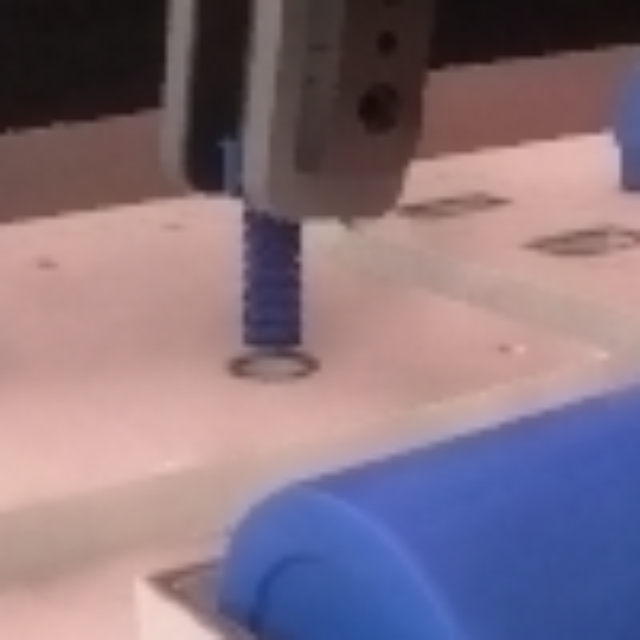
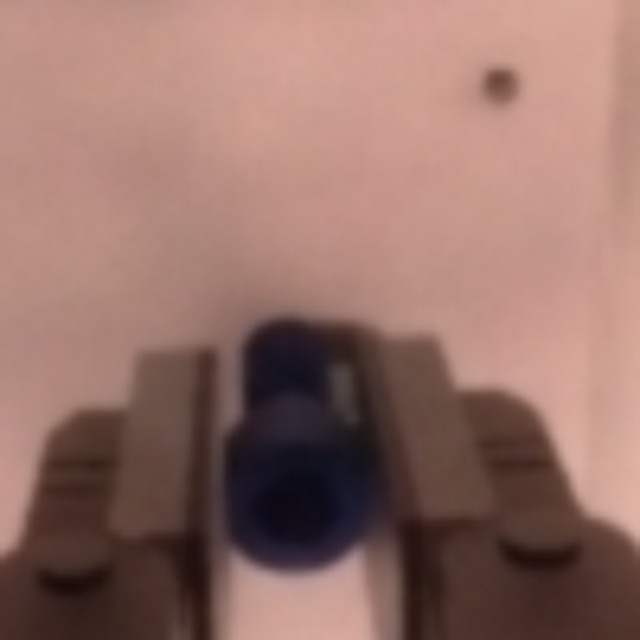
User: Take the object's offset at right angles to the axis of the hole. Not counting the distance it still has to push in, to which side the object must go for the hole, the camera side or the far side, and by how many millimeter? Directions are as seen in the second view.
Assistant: To the far side, 4 mm.
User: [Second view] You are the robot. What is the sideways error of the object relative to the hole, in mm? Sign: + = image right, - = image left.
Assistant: -5 mm
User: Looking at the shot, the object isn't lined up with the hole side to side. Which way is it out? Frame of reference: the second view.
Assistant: Left
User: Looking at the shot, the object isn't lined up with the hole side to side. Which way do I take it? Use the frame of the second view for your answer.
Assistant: Right
